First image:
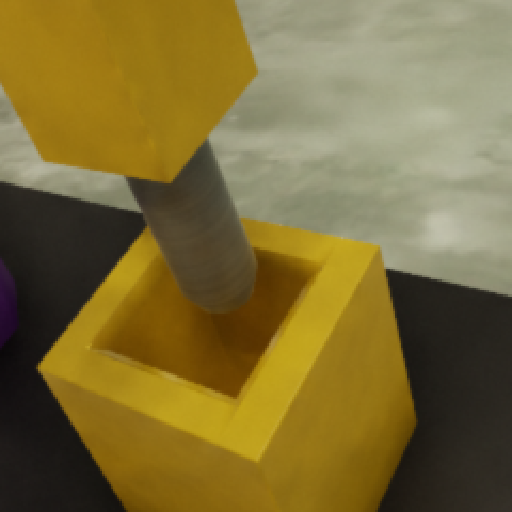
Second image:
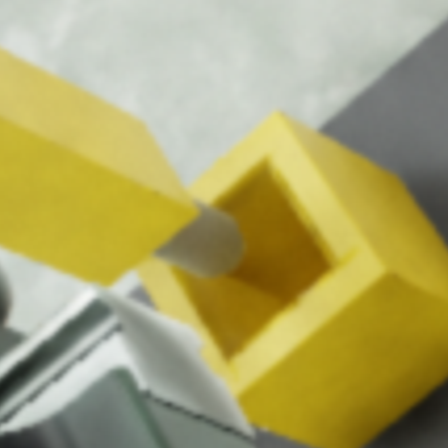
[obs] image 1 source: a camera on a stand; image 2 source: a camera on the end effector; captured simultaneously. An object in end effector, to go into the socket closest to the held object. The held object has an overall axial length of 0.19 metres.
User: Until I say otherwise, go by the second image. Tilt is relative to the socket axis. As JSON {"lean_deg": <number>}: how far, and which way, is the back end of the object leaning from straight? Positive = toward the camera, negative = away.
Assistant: {"lean_deg": 2}

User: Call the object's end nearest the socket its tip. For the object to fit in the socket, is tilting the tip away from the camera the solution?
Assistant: No

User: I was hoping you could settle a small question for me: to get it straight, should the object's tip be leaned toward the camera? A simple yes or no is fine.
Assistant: Yes

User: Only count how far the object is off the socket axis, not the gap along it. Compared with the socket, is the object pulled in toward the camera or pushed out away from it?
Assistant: Pushed out
